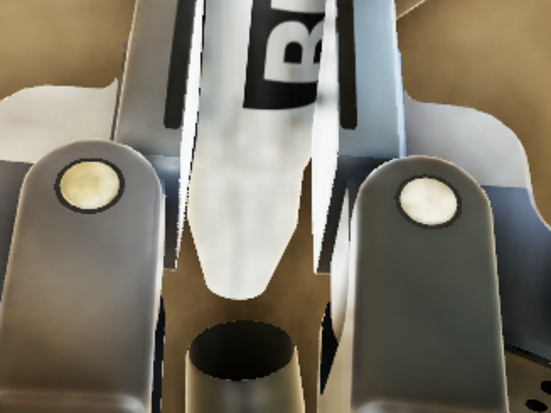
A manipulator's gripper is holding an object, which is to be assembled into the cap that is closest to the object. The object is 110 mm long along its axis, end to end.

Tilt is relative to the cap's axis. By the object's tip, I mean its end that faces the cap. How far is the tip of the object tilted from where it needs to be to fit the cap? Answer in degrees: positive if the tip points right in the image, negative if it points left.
-7°
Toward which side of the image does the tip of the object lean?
Left
